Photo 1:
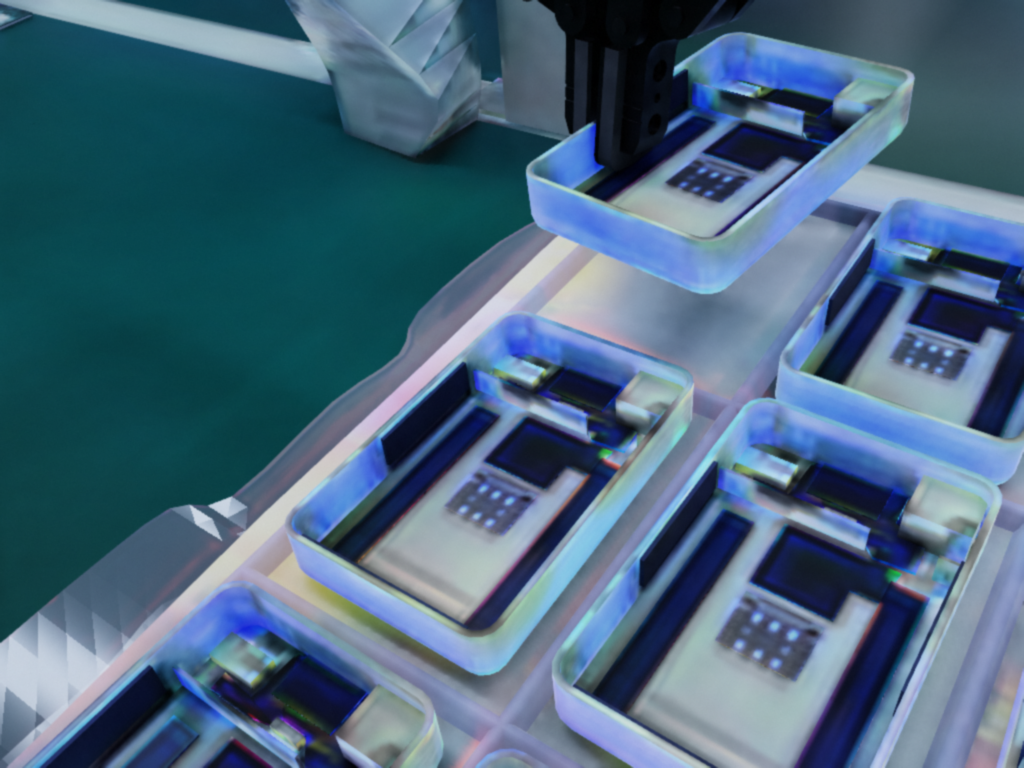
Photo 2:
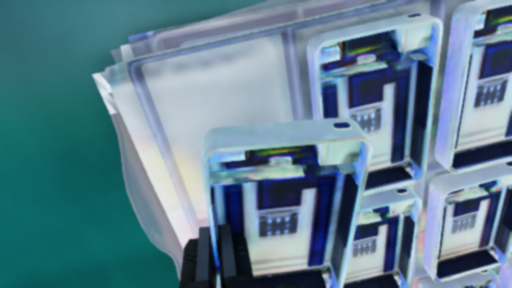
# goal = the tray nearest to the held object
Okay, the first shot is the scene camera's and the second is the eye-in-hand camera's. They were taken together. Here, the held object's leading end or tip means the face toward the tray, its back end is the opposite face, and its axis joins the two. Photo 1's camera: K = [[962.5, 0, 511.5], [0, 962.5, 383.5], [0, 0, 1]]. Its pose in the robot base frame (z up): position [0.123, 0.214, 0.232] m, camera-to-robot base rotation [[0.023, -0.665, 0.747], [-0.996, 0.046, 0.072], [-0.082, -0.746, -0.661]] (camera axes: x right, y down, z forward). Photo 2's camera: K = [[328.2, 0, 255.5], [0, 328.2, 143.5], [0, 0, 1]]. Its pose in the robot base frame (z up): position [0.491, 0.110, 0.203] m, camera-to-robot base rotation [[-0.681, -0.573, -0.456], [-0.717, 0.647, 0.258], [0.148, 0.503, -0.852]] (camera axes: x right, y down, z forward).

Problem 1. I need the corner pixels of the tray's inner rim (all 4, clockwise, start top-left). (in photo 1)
(509, 320), (672, 163), (869, 211), (731, 400)
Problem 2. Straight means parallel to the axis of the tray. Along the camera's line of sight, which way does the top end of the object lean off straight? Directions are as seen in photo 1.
Toward the camera
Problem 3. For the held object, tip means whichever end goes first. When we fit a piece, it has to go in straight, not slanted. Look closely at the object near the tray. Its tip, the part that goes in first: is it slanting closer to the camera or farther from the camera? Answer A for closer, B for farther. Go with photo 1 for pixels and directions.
B
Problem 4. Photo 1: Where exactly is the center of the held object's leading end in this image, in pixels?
(722, 176)
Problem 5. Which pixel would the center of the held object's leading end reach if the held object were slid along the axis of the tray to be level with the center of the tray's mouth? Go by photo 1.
(713, 300)
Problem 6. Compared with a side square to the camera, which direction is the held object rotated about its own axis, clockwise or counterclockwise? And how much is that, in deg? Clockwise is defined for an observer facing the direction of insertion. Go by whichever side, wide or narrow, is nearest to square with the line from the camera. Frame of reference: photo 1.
Clockwise, 34 deg
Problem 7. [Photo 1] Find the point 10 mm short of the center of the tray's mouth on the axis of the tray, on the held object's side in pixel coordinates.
(698, 239)
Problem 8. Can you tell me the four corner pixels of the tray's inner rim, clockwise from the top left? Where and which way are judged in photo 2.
(132, 64), (287, 29), (308, 200), (196, 227)
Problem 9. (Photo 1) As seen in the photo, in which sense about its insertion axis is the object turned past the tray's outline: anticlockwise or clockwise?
clockwise
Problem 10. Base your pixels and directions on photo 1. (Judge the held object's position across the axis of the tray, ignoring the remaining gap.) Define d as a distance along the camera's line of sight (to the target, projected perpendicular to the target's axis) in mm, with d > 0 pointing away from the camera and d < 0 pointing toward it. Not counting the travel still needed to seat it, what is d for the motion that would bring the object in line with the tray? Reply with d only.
21
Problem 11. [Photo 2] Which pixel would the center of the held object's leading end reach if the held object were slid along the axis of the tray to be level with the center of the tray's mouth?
(262, 160)
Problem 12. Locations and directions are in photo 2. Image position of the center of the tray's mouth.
(235, 143)
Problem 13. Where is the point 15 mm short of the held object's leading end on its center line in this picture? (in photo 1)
(723, 132)
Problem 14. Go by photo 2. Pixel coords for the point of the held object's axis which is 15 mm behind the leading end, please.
(283, 233)
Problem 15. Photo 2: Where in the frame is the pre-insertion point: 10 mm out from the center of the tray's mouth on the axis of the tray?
(236, 152)
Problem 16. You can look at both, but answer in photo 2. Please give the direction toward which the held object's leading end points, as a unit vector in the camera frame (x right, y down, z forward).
[-0.13, -0.54, 0.83]
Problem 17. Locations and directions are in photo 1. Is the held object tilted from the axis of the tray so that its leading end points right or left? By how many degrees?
Right, 2 deg
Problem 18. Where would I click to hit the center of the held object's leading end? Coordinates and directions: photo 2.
(278, 210)
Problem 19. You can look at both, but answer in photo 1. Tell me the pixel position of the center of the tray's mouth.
(697, 263)
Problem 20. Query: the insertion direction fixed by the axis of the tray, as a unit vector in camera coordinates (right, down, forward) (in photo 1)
[0.08, 0.75, 0.66]
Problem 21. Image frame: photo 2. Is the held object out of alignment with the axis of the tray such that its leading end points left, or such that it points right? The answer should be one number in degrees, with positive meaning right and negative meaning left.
1
